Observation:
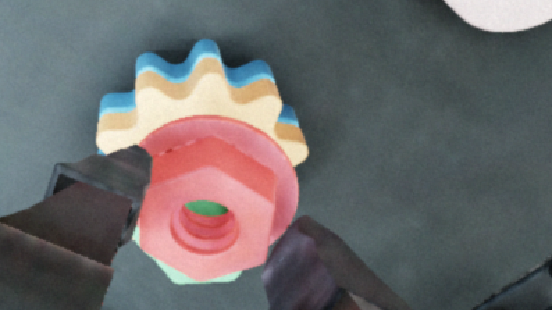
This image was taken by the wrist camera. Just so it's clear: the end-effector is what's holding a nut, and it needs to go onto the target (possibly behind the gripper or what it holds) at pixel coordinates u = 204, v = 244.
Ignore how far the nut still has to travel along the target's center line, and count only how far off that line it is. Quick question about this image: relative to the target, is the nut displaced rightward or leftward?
It's displaced rightward.
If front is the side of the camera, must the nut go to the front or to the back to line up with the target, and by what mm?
To the back, 18.4 mm.
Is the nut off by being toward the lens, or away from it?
Toward the lens, 18.4 mm.
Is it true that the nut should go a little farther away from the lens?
Yes
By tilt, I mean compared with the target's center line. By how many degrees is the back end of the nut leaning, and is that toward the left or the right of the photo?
9°, toward the left.
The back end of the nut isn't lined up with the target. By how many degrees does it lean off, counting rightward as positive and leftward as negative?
-9°
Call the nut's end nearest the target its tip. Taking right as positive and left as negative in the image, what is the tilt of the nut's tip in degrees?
9°
